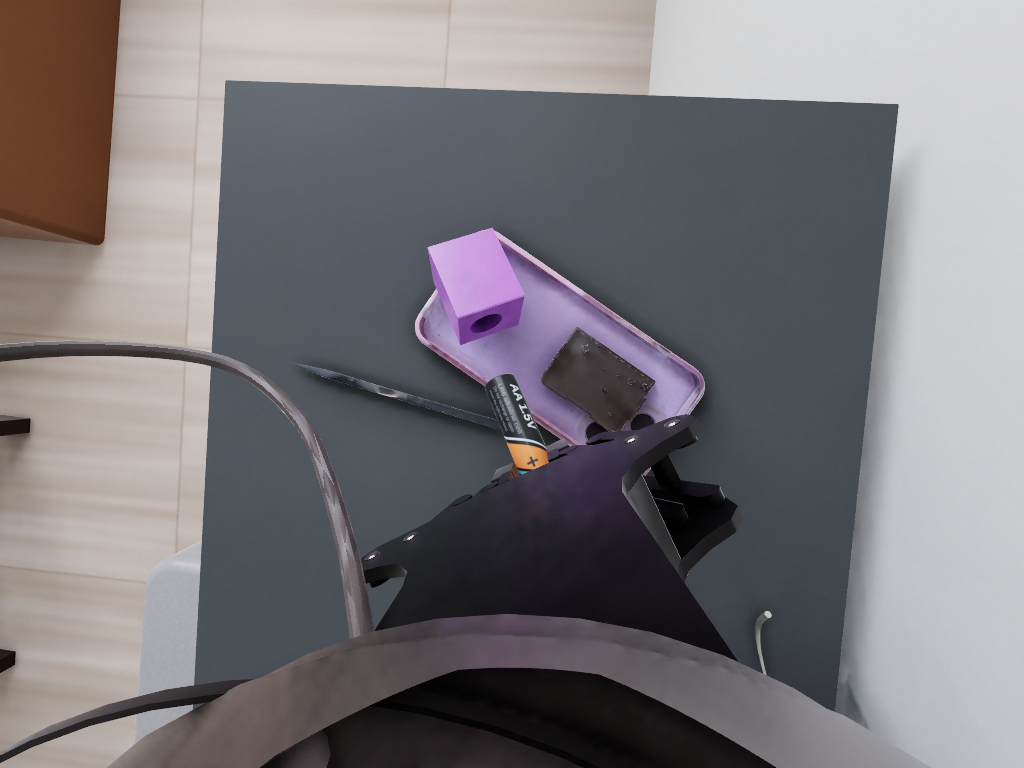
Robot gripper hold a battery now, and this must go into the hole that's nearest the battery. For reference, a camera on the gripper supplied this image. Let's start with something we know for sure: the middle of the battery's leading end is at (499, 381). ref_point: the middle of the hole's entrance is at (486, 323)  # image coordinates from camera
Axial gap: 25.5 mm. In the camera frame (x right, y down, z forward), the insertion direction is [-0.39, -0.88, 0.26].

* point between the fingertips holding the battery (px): (539, 471)
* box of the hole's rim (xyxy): [470, 313, 502, 333]
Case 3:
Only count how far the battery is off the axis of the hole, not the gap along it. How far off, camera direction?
4.4 mm too far from the camera.
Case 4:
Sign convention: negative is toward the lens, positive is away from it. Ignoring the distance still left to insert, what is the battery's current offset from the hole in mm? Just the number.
4.4
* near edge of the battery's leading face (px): (496, 375)
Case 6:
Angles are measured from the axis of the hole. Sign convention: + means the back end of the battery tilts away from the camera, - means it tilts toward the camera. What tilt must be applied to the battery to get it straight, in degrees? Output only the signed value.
+10
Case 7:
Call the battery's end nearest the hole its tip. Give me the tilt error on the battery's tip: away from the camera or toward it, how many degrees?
Away from the camera, 10°
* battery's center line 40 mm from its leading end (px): (535, 466)
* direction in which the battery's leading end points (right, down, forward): [-0.37, -0.83, 0.42]
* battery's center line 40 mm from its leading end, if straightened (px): (537, 468)
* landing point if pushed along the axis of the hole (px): (477, 331)
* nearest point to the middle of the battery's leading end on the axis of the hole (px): (508, 374)
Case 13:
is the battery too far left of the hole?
yes
